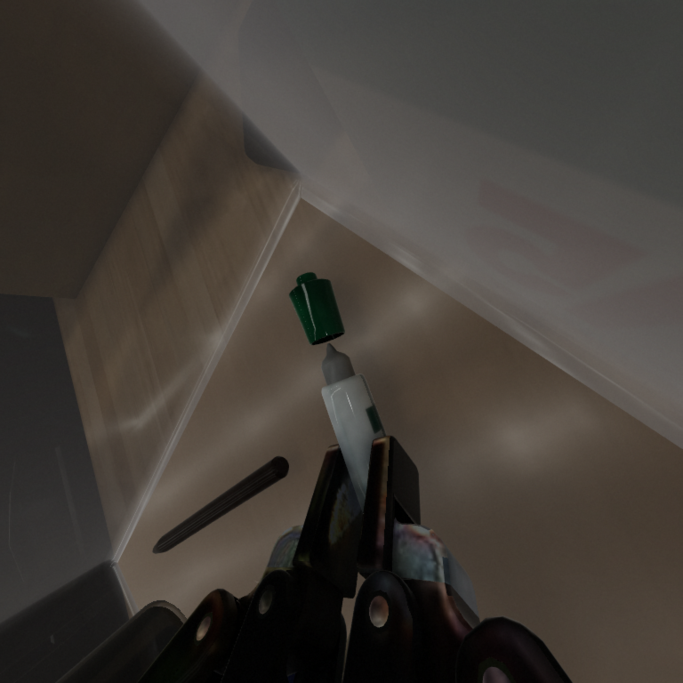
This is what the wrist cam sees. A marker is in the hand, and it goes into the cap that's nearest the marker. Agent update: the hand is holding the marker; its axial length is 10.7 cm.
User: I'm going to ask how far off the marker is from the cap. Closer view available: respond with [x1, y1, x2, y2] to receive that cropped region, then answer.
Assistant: [240, 270, 420, 450]
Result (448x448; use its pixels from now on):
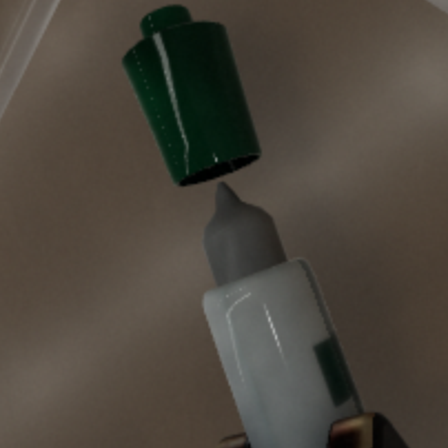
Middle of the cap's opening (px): (219, 170)
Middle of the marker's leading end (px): (220, 182)
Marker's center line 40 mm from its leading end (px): (310, 435)
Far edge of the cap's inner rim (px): (220, 176)
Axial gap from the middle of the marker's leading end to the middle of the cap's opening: 2 mm
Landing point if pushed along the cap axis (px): (215, 169)
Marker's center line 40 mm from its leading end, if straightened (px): (310, 434)
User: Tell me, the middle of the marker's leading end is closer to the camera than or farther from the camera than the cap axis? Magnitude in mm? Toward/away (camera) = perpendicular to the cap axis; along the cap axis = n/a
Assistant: Unclear from this view: somewhere between 7 mm closer and 4 mm farther. A closer look or another angle would help.
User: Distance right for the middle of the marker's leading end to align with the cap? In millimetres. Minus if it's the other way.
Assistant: 0
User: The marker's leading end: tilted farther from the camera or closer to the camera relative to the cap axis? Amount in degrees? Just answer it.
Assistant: Farther, 1°
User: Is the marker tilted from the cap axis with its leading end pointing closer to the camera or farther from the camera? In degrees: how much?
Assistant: Farther, 1°
